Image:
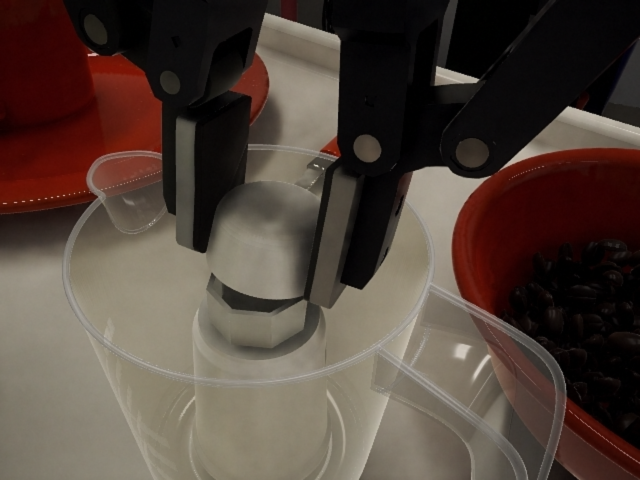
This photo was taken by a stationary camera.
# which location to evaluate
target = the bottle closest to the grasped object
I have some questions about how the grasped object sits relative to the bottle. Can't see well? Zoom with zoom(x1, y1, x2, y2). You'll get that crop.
zoom(140, 130, 350, 340)
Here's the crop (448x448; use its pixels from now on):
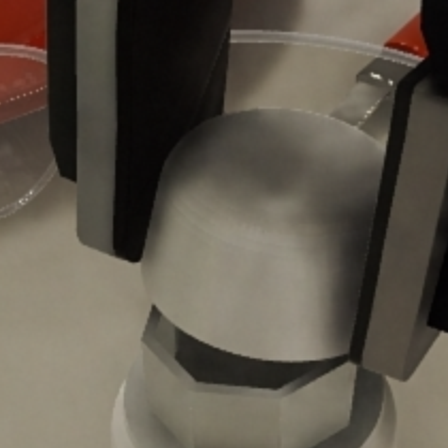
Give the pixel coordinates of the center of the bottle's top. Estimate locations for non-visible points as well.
(252, 319)
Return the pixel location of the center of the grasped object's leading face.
(276, 271)
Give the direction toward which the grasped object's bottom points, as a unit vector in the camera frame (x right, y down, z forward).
[-0.16, 0.80, 0.57]
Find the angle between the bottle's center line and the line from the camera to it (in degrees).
47°
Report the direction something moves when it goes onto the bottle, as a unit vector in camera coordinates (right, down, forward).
[-0.05, 0.77, 0.63]
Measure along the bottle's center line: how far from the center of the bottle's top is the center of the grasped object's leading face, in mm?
3 mm
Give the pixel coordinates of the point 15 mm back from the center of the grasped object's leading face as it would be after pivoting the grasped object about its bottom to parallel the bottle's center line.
(275, 171)
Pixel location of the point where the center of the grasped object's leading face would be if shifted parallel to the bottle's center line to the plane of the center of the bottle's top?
(276, 288)
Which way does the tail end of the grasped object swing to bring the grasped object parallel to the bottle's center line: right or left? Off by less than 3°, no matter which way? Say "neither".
left
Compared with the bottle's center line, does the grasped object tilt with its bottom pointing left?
yes
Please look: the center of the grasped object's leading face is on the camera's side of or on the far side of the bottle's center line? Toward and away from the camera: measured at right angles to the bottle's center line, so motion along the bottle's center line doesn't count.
far side
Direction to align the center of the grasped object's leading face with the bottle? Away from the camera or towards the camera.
towards
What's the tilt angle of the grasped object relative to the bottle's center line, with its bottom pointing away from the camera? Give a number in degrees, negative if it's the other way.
-3
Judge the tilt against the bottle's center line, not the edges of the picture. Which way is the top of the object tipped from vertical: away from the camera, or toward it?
away
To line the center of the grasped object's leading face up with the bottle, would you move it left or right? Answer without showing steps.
left
